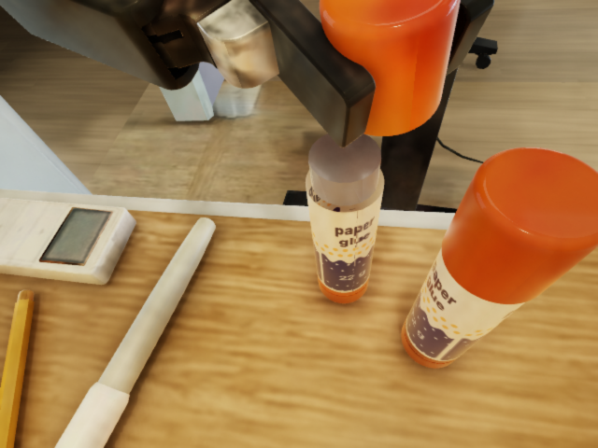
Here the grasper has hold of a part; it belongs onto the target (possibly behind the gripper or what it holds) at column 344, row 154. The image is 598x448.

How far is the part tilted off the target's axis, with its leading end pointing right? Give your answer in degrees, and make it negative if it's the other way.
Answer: 6

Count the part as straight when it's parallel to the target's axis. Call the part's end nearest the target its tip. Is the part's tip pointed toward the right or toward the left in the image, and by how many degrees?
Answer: Toward the right, 6°

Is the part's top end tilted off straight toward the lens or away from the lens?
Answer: Toward the lens, 10 degrees.

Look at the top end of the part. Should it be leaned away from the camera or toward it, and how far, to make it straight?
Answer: Away from the camera, 10 degrees

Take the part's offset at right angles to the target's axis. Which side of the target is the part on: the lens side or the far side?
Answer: the far side

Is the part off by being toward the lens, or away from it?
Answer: Away from the lens, 4.5 mm.
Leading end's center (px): [386, 95]
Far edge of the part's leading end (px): [386, 57]
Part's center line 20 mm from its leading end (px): [386, 23]
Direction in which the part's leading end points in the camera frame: [0.22, 0.41, 0.89]
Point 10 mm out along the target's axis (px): [344, 128]
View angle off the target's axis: 45°
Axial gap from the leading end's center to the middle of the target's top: 1.72 cm
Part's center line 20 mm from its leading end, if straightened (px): [396, 12]
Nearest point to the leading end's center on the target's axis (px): [345, 106]
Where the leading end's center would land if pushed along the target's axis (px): [379, 145]
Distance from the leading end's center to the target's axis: 1.10 cm
